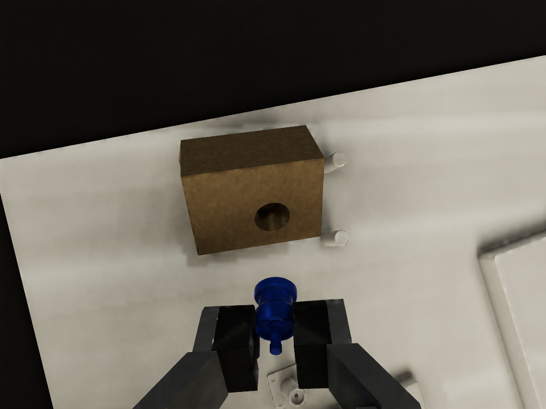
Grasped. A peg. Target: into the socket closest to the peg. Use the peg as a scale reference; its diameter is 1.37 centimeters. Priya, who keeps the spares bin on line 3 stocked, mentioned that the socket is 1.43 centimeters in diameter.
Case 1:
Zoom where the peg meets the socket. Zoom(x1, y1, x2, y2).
zoom(140, 150, 380, 390)
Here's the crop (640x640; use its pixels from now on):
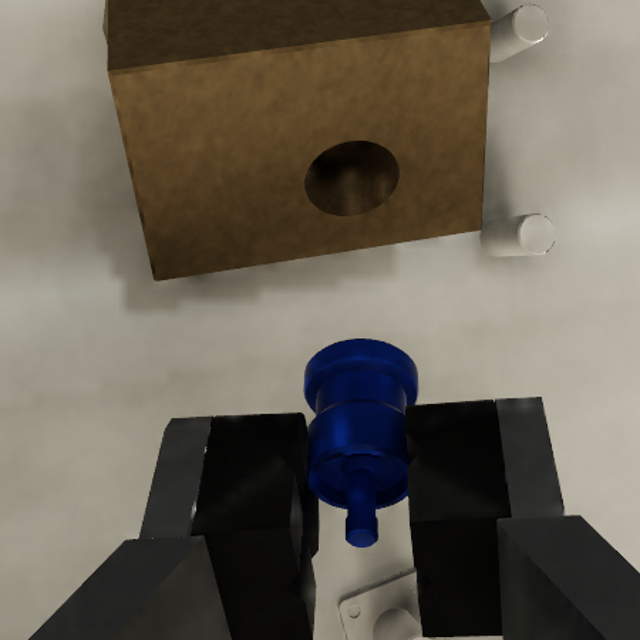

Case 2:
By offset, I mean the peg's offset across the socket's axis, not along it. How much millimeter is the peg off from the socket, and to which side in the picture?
5.6 mm to the left

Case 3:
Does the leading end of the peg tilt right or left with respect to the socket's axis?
Right

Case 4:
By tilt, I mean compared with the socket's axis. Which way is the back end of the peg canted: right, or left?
It's canted left.

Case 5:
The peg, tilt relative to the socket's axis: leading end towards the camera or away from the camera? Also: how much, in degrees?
0°

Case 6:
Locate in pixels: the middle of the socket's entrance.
(352, 179)

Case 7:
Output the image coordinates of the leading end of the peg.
(361, 373)

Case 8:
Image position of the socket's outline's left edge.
(305, 192)

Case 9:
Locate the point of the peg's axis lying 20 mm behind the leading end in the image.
(361, 526)

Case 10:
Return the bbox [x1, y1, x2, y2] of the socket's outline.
[304, 140, 399, 216]

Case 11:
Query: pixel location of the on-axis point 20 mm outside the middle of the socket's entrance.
(379, 272)

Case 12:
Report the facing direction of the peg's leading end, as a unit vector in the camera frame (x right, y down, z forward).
[0.00, -0.63, 0.77]

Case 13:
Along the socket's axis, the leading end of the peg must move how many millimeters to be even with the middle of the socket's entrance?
36.0 mm

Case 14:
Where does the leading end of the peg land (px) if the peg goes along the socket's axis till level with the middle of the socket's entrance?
(315, 186)
